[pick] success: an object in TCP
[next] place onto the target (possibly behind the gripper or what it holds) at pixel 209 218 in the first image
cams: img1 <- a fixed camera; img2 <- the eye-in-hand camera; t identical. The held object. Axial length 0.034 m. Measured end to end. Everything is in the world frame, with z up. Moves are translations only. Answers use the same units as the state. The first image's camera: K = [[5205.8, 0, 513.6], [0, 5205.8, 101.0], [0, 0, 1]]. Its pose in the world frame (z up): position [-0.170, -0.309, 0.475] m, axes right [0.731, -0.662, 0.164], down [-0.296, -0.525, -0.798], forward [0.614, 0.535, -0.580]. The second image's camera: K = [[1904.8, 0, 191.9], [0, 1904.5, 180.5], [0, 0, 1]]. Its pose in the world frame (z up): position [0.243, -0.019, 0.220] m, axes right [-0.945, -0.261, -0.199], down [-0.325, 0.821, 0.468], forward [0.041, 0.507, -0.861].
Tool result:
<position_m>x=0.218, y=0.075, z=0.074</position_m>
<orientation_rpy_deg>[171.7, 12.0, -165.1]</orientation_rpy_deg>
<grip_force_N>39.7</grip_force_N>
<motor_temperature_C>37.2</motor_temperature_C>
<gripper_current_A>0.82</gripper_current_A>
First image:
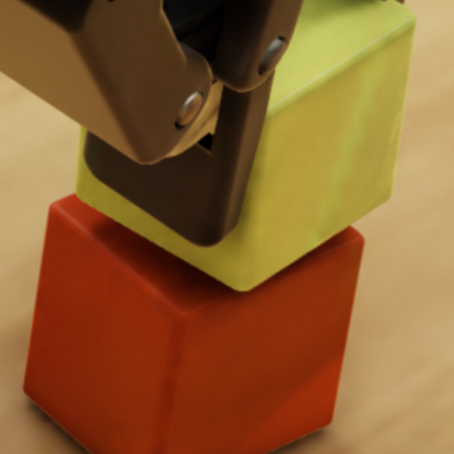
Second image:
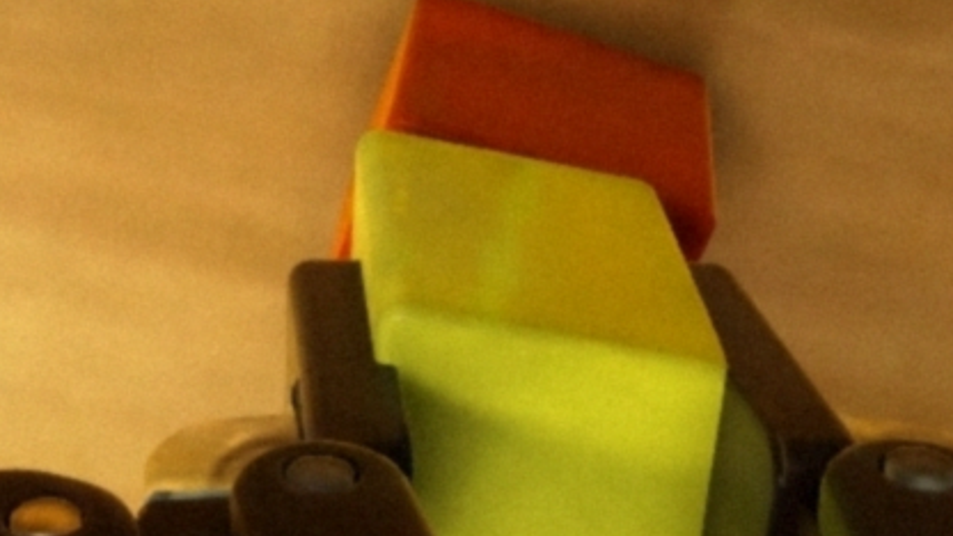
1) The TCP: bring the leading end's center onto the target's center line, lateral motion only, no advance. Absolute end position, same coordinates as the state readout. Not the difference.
x=0.217, y=0.077, z=0.074
